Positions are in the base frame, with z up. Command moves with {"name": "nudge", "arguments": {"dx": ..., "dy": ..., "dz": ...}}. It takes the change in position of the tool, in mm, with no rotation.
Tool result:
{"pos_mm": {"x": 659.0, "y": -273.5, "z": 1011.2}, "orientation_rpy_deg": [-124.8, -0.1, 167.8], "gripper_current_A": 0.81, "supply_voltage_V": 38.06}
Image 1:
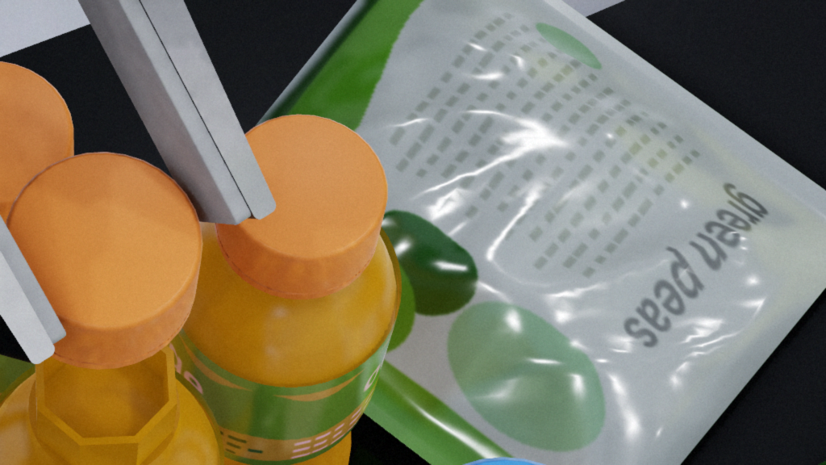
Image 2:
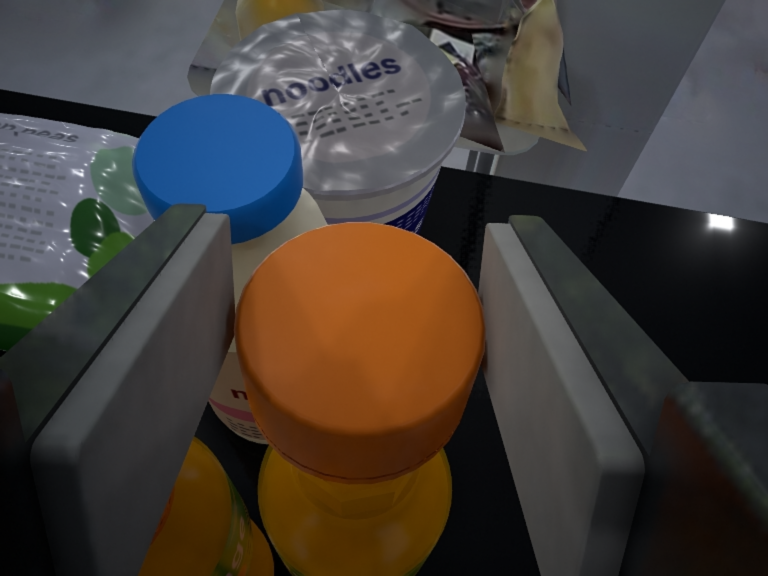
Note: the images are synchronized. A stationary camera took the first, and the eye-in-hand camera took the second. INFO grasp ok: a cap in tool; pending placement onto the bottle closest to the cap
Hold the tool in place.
{"name": "nudge", "arguments": {"dx": 0.0, "dy": 0.0, "dz": 0.0}}
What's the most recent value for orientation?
[-124.8, -0.1, 167.8]
